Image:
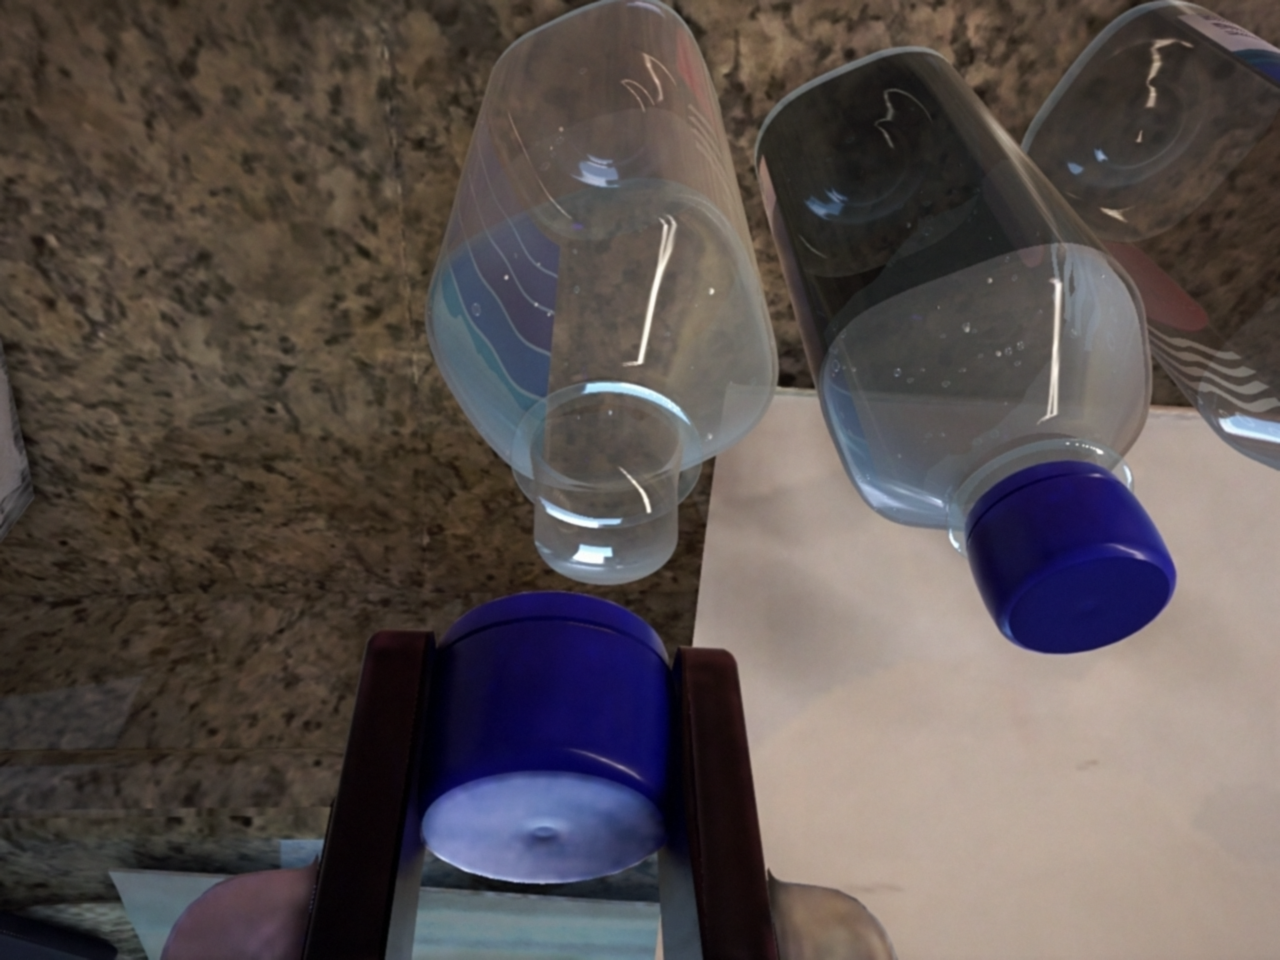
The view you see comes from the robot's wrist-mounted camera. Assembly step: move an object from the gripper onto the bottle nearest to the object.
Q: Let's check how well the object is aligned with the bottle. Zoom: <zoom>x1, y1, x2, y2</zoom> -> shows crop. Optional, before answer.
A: <zoom>160, 280, 790, 910</zoom>
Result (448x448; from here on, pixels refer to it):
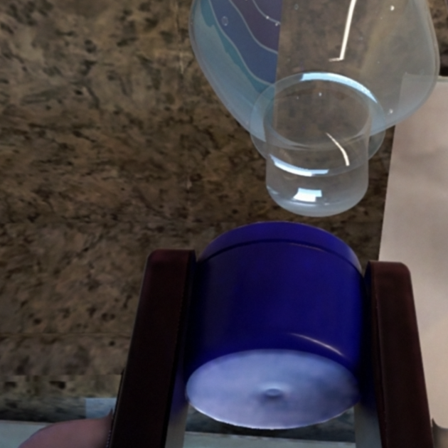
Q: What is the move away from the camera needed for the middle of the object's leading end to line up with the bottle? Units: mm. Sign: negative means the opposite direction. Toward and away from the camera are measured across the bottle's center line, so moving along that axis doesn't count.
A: 10.2
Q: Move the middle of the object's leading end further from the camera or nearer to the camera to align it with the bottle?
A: further
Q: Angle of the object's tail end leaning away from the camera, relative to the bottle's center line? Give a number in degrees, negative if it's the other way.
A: -0.2
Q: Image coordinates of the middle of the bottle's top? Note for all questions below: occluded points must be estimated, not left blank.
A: (317, 183)
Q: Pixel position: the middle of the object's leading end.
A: (279, 271)
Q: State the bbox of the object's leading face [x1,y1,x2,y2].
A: [195, 218, 360, 316]
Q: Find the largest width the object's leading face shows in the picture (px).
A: 165 px
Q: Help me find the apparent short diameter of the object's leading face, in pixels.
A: 98 px
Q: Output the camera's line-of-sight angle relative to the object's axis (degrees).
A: 54.4 deg
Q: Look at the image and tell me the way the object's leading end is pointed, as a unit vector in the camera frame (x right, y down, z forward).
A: [-0.03, -0.68, 0.73]
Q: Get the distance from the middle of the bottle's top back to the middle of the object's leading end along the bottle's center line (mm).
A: 30.8 mm
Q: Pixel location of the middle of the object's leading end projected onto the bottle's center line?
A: (316, 304)
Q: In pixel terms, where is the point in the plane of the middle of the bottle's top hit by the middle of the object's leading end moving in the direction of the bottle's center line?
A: (286, 149)
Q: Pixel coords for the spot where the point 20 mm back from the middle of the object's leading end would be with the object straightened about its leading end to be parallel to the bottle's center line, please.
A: (272, 381)
